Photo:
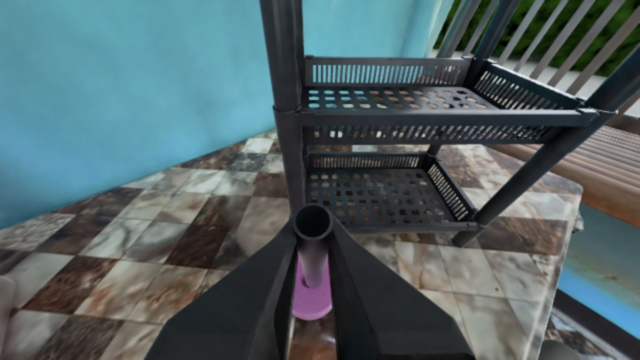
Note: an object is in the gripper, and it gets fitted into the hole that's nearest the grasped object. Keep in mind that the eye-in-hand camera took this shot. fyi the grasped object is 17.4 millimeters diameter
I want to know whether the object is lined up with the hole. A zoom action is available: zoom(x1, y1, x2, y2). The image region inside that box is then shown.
zoom(250, 220, 350, 320)
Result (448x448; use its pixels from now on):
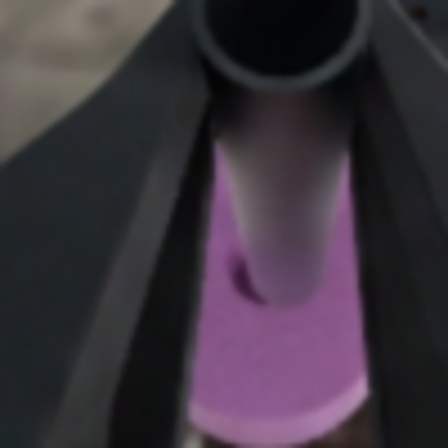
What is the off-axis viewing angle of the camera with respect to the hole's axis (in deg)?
19°
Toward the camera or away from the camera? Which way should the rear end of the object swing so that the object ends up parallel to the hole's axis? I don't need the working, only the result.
away
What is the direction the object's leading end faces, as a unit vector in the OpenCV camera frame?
[-0.02, 0.59, 0.81]
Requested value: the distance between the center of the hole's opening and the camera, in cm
26.0 cm
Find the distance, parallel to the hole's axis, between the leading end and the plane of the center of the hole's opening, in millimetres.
Can't tell exactly at this size: about 12 to 39 mm. A closer look would help.
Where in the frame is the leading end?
[287, 264]
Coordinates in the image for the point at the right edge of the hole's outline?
[310, 256]
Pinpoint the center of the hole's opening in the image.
[268, 259]
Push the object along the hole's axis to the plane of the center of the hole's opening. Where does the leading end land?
[287, 311]
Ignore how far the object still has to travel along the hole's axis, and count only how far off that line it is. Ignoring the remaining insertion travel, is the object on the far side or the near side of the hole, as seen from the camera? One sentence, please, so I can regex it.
It is on the near side.
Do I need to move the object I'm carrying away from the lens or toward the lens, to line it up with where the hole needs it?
I need to move it away from the lens.
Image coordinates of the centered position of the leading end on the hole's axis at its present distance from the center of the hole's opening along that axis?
[265, 207]
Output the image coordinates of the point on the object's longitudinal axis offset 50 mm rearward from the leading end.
[286, 215]
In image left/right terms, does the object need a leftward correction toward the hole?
Yes
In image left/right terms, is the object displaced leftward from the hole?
No
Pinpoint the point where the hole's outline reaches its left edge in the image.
[226, 261]
